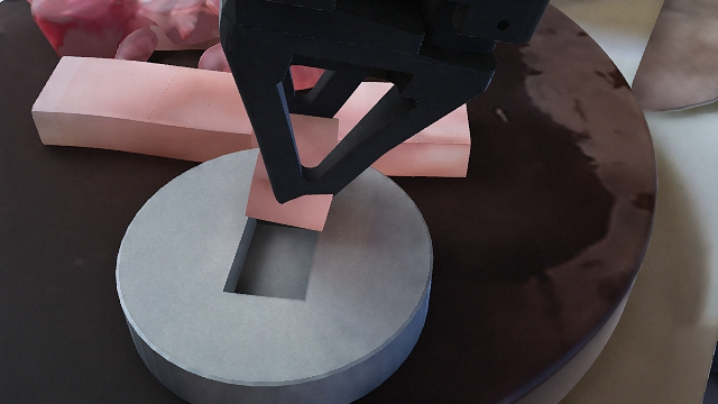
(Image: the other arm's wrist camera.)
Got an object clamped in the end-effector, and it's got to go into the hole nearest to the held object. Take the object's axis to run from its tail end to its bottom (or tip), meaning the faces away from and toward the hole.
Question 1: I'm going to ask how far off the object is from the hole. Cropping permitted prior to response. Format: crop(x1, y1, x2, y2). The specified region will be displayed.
crop(90, 70, 420, 400)
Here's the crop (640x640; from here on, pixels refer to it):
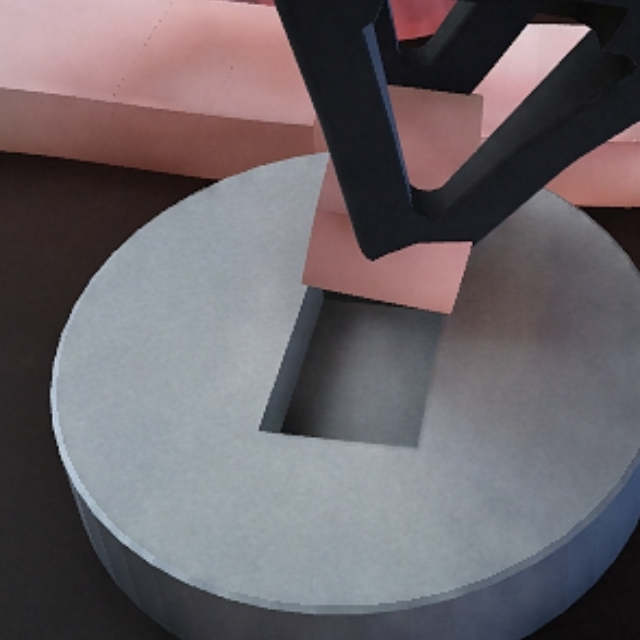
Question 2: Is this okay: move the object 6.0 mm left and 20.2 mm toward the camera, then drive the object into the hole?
No. Swing the object's tail end 13 degrees left, pivoting on its bottom. Turn it 4 degrees clockwise, as seen from its tail end. Then make that move, and guide it straight in.
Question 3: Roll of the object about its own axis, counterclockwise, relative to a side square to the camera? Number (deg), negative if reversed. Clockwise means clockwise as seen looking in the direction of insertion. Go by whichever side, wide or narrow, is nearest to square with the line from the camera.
+3
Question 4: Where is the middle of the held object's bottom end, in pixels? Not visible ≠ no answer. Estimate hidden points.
[387, 226]
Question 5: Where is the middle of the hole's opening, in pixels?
[362, 346]
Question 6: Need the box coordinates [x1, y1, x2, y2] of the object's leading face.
[300, 142, 465, 319]
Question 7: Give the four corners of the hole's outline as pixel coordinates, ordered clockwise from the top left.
[313, 255], [456, 268], [416, 448], [257, 431]
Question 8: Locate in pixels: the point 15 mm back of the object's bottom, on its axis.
[403, 162]
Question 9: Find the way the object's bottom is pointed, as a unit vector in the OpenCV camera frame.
[-0.24, 0.70, 0.68]
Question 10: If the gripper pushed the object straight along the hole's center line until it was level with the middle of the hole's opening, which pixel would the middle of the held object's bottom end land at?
[390, 257]
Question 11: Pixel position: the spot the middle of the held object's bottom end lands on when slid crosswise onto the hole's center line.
[359, 315]
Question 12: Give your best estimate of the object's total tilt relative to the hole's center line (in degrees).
13 degrees
